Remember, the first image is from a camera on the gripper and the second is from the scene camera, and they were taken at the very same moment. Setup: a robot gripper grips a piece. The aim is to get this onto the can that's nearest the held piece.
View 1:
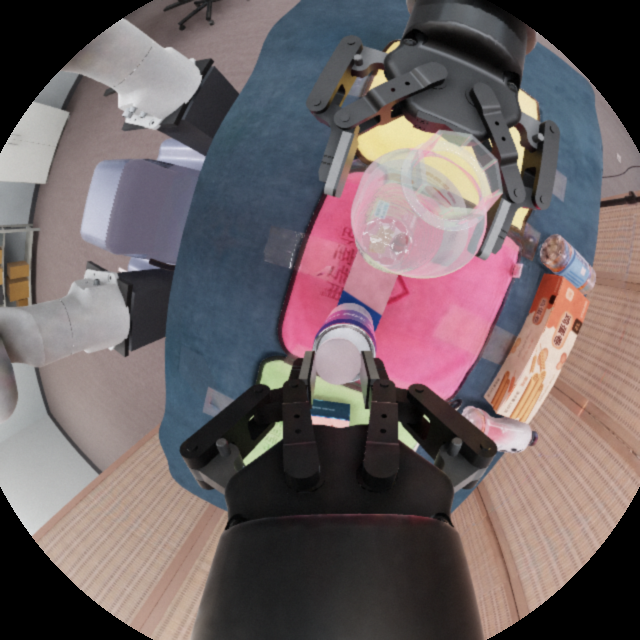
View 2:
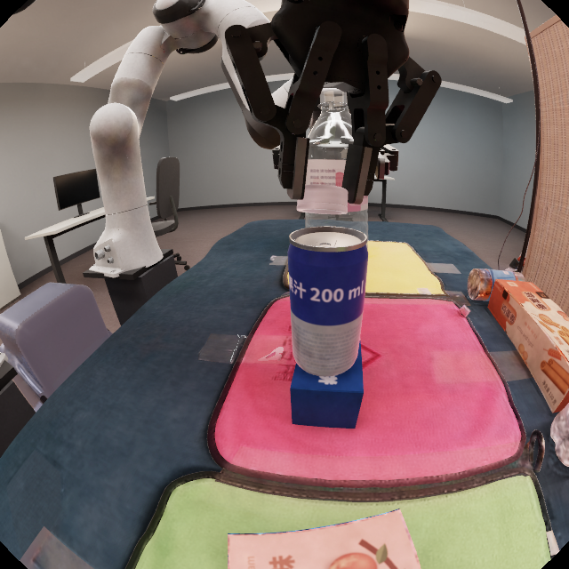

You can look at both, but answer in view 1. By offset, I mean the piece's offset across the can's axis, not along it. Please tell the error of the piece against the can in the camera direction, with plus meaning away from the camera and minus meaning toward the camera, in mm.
-1 mm
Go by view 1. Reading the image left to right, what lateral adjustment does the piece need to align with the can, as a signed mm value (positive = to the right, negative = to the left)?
+4 mm
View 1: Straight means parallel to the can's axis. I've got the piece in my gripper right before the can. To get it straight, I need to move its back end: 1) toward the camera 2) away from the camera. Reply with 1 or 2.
2
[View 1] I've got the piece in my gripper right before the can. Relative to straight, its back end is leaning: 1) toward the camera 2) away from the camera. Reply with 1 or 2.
1
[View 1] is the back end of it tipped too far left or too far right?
right
